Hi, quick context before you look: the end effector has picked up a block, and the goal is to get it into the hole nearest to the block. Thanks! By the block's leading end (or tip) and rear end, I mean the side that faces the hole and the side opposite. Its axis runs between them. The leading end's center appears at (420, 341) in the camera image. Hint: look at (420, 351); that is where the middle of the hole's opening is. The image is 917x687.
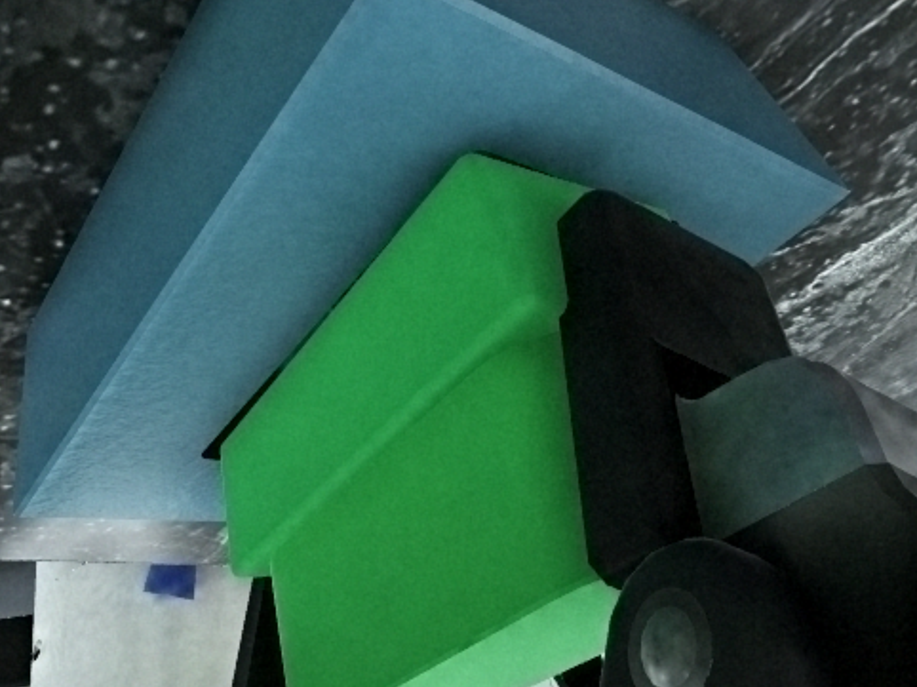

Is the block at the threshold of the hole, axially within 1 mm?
yes
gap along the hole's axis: 0.7 mm
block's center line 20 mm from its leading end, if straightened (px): (463, 486)
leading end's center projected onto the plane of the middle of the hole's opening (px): (418, 336)

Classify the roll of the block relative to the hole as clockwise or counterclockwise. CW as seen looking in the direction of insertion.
counterclockwise

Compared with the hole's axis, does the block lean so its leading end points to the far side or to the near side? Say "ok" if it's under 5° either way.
ok

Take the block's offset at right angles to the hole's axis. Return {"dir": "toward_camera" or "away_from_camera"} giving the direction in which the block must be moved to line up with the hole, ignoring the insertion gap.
{"dir": "away_from_camera"}

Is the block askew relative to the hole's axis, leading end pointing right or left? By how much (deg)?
0°
